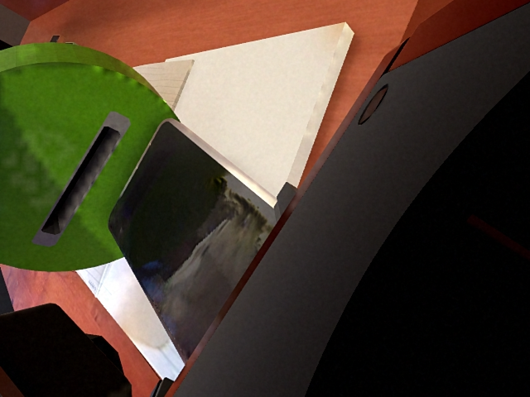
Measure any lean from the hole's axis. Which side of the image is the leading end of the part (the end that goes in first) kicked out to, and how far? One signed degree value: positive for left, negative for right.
7°
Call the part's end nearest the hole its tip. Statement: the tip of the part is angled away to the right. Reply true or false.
false
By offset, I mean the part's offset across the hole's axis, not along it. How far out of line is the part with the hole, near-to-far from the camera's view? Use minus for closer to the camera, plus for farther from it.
-1.0 mm
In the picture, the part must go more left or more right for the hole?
More left
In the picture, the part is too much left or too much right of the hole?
Too much right
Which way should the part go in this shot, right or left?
It should go left.
